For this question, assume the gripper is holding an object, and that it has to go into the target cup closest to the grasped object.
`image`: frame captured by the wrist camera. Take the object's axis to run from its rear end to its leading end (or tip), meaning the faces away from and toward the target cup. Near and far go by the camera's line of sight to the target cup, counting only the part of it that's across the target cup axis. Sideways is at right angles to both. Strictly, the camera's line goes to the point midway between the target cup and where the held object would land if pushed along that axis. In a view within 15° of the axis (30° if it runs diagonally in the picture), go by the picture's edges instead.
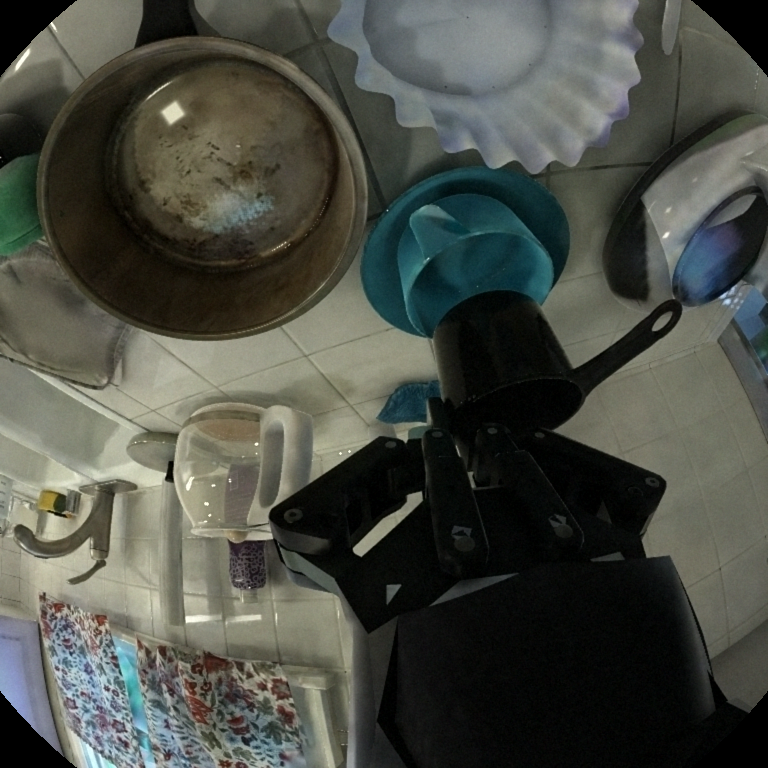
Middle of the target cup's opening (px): [483, 295]
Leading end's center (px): [488, 330]
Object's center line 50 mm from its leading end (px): [512, 401]
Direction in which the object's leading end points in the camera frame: [-0.08, -0.83, 0.55]
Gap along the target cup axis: 14.3 mm
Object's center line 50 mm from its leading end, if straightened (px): [515, 402]
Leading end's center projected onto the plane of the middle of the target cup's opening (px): [481, 313]

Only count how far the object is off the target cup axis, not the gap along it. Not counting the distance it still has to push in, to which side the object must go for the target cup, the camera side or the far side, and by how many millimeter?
To the camera side, 14.6 mm.

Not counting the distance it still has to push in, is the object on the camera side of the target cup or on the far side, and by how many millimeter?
On the far side, 14.6 mm.

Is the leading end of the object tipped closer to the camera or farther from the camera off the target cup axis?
Farther

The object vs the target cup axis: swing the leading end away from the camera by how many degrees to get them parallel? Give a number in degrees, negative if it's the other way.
-4

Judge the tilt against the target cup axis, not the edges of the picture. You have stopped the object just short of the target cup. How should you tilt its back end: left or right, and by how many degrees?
Right, 2°

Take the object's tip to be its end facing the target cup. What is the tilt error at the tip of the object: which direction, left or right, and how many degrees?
Right, 2°
